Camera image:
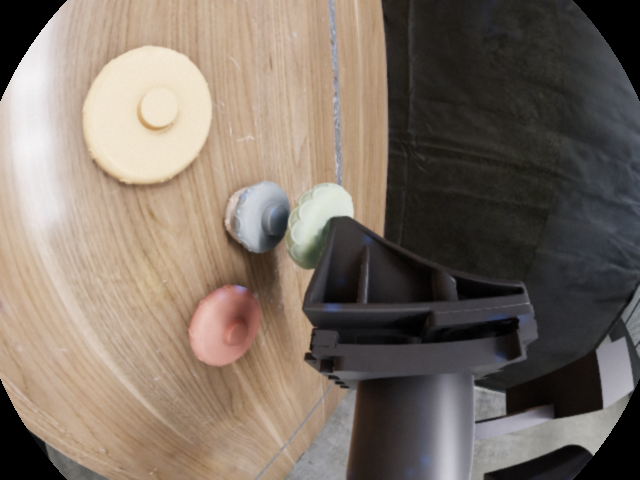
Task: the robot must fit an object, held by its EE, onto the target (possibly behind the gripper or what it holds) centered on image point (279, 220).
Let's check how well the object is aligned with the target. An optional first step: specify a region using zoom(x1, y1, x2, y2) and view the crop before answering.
zoom(260, 140, 380, 260)
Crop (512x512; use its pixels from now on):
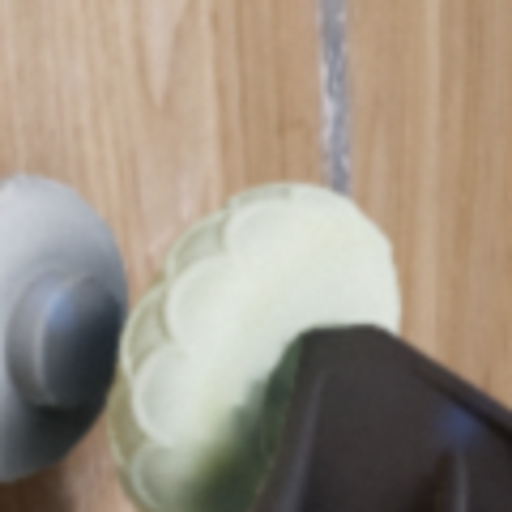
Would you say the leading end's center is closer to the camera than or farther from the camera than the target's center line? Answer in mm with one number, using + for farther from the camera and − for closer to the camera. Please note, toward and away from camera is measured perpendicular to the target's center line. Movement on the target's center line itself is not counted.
5.3
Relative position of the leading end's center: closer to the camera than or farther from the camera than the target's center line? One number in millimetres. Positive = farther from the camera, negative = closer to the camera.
5.3
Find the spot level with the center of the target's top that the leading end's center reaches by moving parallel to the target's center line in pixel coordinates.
(104, 332)
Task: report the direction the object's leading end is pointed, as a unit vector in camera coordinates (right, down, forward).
[-0.76, -0.37, 0.54]
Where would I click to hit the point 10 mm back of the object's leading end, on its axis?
(274, 376)
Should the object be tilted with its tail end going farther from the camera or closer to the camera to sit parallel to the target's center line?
Farther
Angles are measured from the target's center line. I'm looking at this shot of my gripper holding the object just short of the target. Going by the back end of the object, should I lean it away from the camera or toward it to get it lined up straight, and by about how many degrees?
Away from the camera, 5°
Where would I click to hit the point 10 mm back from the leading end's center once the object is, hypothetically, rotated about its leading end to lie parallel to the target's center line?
(279, 367)
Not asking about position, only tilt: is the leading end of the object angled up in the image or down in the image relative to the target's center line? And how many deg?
Up, 10°
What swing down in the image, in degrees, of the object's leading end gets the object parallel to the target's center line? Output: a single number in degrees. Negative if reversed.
10
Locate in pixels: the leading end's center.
(231, 357)
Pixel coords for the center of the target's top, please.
(84, 343)
